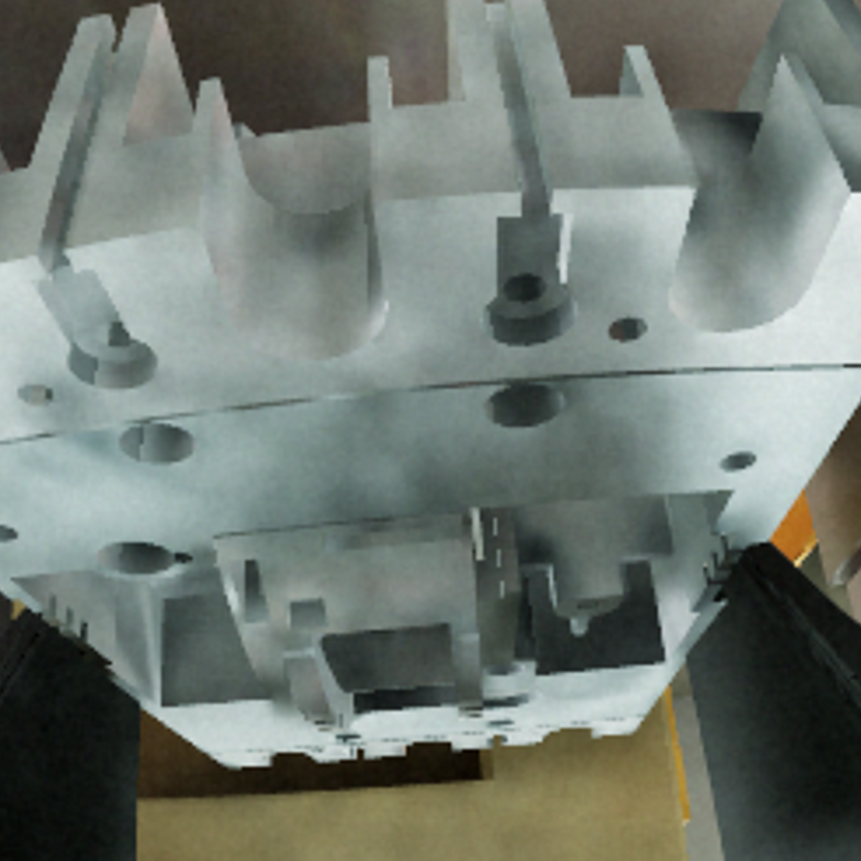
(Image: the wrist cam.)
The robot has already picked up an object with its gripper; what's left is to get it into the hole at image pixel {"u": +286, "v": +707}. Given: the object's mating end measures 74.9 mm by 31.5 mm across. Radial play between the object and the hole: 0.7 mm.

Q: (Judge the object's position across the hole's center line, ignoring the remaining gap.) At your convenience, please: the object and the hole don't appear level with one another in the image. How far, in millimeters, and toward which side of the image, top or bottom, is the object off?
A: Toward the top, 6.5 mm
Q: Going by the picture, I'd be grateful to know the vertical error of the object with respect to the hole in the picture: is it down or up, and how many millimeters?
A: Up, 6.5 mm
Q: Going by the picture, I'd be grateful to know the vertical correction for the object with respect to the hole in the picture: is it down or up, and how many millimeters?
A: Down, 6.5 mm
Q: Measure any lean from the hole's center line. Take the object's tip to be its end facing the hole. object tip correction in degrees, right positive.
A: -7
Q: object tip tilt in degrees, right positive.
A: 7
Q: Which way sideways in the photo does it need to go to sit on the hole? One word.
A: left
